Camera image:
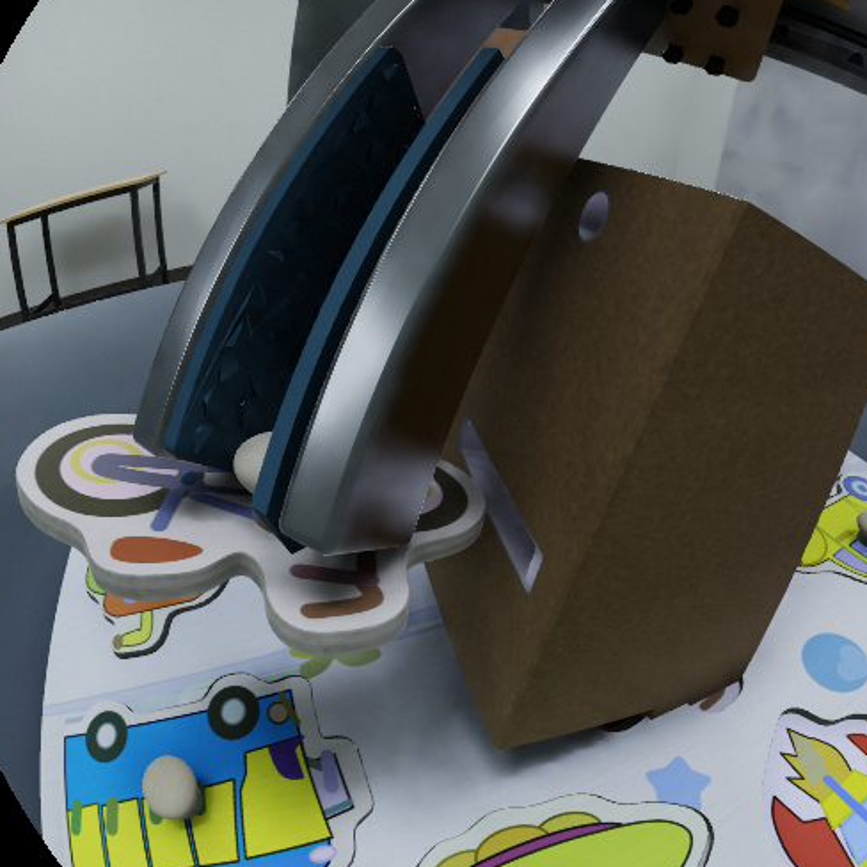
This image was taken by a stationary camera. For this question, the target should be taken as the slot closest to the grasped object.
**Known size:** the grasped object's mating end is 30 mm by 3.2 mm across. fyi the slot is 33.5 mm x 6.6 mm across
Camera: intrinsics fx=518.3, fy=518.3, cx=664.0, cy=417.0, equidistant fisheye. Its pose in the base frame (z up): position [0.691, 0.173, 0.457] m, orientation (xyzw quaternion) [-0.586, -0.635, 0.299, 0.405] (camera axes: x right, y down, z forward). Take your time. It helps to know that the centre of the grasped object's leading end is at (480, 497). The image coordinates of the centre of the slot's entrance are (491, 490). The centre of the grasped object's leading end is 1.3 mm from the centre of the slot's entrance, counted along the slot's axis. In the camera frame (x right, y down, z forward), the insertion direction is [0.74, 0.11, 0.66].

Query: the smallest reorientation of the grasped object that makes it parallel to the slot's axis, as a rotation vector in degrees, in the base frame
[0, 0, 1]
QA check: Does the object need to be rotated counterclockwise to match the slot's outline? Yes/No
No
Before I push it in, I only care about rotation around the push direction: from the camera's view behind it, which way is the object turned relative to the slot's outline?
Counterclockwise
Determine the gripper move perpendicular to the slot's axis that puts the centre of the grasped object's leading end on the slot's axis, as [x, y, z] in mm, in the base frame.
[0.1, 0.7, 1.7]
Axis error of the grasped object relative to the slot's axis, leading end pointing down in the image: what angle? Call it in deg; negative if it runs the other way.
0
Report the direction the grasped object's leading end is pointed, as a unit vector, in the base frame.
[-0.49, 0.82, -0.29]
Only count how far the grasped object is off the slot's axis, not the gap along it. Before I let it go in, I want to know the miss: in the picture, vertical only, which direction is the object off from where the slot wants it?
Down
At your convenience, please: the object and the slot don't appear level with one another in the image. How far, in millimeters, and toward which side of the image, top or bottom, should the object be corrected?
Toward the top, 1 mm
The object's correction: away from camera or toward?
Toward the camera.
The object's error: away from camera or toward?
Away from the camera.
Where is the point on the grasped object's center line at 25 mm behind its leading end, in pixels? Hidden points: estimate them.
(320, 487)
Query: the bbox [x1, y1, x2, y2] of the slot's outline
[459, 417, 536, 582]
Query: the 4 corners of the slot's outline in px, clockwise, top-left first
(468, 417), (536, 547), (523, 582), (459, 449)
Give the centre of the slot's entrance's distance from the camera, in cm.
8.2 cm
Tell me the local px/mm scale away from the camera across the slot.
2.5
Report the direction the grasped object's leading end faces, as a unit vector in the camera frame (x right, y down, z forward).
[0.75, 0.11, 0.65]
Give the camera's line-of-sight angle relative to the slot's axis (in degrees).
67
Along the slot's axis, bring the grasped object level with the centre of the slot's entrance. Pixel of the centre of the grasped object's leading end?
(487, 497)
